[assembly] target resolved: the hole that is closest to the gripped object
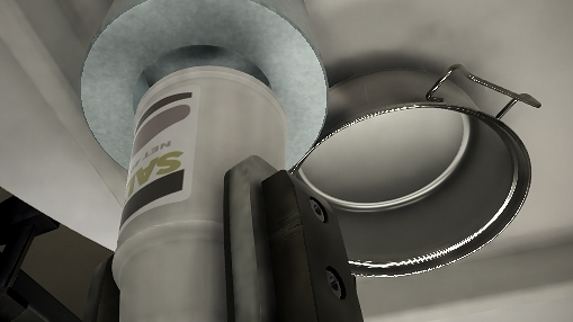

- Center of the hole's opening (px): (204, 108)
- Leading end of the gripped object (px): (211, 129)
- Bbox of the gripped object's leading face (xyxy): [135, 64, 287, 182]
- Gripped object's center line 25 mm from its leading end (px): (206, 191)
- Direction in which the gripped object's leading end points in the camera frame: [0.02, -0.62, 0.78]
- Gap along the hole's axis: 14.5 mm
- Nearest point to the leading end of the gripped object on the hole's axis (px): (201, 136)
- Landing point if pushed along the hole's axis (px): (213, 102)
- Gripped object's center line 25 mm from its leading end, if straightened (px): (207, 189)
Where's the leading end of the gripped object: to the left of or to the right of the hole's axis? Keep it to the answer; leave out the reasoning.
Right
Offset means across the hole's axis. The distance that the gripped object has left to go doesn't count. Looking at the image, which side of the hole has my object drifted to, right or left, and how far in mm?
Right, 2.9 mm
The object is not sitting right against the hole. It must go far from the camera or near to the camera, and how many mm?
Far from the camera, by 2.8 mm.
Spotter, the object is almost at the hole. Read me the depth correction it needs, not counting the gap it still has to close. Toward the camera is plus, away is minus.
-2.8 mm
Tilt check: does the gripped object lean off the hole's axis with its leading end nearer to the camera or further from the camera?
Nearer
